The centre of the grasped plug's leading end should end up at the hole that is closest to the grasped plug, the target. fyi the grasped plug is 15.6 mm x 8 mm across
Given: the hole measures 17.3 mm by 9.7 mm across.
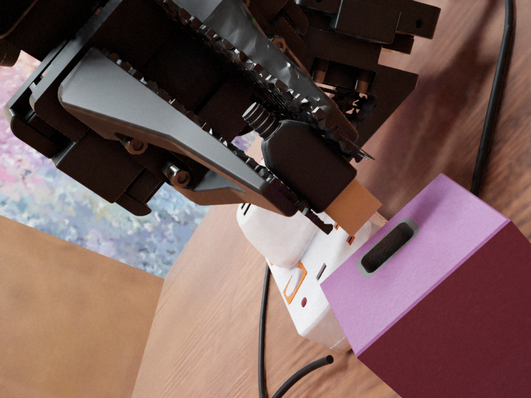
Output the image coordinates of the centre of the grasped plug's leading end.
(364, 218)
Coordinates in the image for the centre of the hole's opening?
(386, 247)
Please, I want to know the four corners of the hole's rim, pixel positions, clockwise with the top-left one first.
(358, 260), (403, 220), (416, 233), (369, 275)
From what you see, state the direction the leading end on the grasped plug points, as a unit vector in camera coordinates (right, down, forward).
[0.71, 0.65, 0.27]
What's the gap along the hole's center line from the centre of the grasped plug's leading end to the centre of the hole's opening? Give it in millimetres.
12.0 mm
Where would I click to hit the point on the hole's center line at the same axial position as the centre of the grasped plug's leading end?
(359, 220)
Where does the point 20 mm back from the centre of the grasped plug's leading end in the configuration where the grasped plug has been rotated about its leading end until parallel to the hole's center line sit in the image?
(316, 170)
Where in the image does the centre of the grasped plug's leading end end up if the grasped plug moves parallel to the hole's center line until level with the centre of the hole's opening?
(391, 246)
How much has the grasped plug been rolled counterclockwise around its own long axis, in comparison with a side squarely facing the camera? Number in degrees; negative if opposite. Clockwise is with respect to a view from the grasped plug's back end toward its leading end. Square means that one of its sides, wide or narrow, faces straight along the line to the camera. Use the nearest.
4
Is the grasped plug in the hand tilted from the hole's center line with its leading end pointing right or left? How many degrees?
2° right
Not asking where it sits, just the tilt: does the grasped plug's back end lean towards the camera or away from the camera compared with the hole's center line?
Away
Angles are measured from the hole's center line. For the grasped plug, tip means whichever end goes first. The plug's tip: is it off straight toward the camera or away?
Toward, by 5°.
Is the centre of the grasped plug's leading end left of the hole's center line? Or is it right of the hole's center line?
Right
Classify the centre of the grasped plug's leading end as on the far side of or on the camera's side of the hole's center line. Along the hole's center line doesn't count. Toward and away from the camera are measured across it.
Camera's side
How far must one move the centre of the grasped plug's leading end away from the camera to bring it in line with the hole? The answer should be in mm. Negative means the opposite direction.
1.4
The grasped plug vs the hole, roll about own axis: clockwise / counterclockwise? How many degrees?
7° counterclockwise
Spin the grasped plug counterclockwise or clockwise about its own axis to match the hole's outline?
Clockwise
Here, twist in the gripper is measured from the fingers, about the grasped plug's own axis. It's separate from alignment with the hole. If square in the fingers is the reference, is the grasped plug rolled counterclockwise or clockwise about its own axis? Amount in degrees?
2° clockwise
